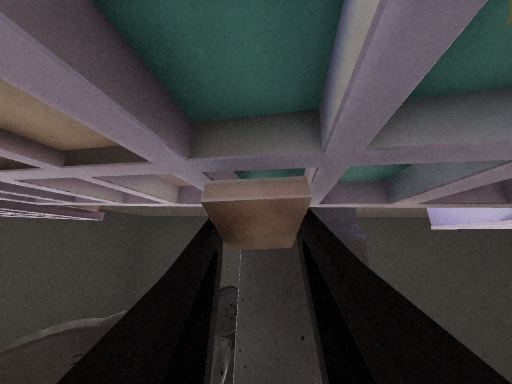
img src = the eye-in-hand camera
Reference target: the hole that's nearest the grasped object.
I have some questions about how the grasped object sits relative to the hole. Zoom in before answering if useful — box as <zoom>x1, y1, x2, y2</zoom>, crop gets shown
<zoom>90, 94, 380, 384</zoom>
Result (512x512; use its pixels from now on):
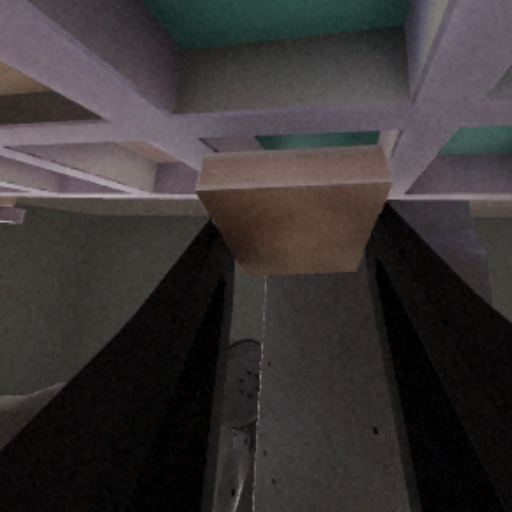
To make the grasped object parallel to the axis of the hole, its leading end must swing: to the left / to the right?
Right
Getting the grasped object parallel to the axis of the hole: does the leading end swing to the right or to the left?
Right
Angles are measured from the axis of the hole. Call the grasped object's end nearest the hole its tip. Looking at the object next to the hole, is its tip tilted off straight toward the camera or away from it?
Its tip is tilted off away from the camera.
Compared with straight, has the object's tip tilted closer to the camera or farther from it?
Farther from the camera.
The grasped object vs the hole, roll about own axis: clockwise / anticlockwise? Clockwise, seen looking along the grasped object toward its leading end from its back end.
Clockwise
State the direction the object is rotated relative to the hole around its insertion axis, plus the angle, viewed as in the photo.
clockwise, 8.5°
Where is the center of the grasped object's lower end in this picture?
(296, 209)
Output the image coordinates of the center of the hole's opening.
(311, 173)
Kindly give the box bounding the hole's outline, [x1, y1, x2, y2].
[198, 129, 402, 193]
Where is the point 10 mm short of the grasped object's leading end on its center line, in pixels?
(297, 243)
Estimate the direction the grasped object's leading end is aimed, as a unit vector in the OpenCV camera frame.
[-0.02, -0.80, 0.59]
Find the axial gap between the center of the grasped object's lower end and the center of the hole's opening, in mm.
10.7
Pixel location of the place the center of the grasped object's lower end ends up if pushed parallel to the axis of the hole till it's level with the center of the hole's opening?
(297, 172)
